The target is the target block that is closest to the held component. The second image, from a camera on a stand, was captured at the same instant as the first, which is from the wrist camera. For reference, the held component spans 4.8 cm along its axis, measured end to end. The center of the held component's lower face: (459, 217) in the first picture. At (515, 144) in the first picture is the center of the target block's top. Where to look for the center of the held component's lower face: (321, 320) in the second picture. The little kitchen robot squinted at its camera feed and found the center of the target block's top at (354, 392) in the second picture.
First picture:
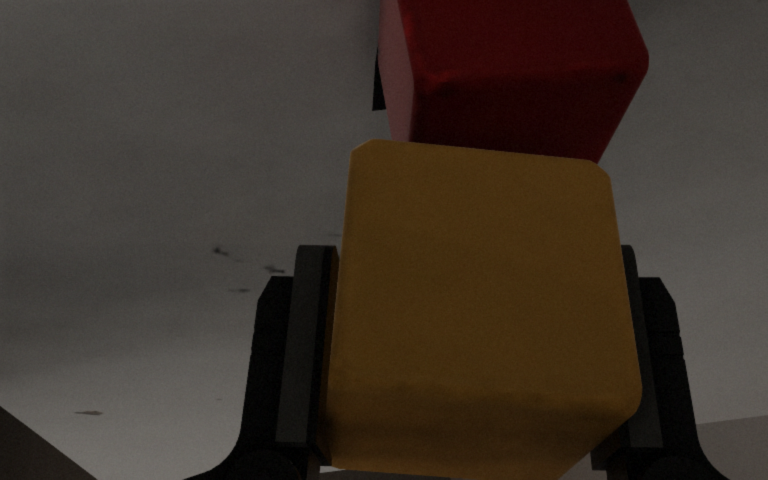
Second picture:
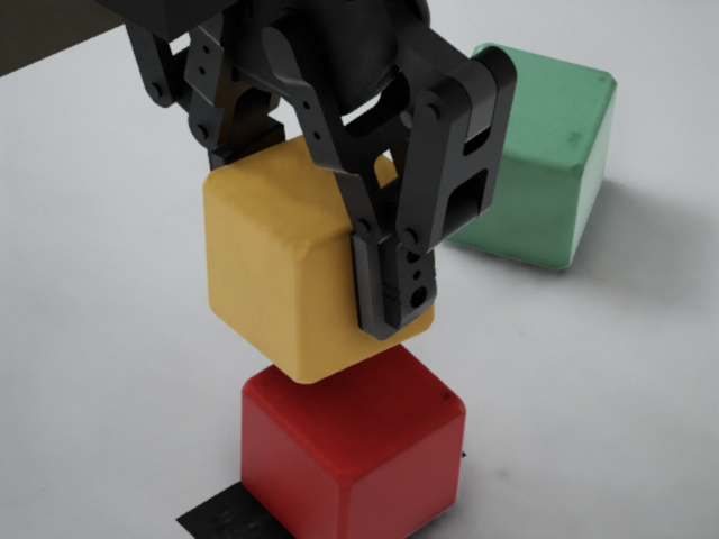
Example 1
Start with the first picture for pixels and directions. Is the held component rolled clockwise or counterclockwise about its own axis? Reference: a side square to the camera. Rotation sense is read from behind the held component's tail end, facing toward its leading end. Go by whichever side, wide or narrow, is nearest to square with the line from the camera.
clockwise
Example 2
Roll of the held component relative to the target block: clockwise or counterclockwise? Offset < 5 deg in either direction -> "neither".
neither
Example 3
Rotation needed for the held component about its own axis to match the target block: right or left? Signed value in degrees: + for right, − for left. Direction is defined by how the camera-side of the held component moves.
-4
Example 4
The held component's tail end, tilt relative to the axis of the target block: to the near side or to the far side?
near side
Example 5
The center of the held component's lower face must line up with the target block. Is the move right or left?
right
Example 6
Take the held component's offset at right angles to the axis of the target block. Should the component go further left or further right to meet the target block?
right
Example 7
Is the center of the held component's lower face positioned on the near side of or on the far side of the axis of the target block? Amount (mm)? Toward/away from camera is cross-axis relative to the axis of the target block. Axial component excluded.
4.8 mm to the near side
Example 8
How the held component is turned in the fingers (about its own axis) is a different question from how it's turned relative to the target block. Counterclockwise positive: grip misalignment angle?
-8°
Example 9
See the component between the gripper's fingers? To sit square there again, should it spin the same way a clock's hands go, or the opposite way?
It should spin the opposite way to a clock's hands, by 8°.
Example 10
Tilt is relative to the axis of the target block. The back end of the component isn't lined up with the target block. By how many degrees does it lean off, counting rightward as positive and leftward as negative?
-9°
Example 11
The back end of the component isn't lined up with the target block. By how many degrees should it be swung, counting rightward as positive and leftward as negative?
+9°
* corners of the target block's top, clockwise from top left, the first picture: (418, 86), (656, 63), (588, 187), (404, 208)
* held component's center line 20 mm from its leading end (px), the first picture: (460, 302)
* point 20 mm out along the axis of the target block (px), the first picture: (537, 223)
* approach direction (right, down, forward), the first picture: [-0.14, -0.88, 0.45]
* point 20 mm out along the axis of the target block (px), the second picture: (357, 346)
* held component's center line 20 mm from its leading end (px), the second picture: (319, 263)
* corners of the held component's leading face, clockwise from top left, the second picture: (206, 311), (339, 254), (437, 329), (302, 391)
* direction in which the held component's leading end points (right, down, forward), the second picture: [0.01, 0.82, 0.58]
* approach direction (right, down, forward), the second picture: [-0.04, 0.67, 0.74]
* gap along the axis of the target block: 16.7 mm
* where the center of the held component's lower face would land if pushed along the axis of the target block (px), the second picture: (319, 358)
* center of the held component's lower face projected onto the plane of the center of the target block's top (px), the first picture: (444, 151)
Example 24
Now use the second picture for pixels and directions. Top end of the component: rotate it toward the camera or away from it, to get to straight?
Toward
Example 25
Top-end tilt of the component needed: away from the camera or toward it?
The top end needs tilting 12° toward the camera.
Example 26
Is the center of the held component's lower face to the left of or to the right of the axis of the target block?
left
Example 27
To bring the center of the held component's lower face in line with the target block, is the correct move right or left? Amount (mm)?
10.6 mm right
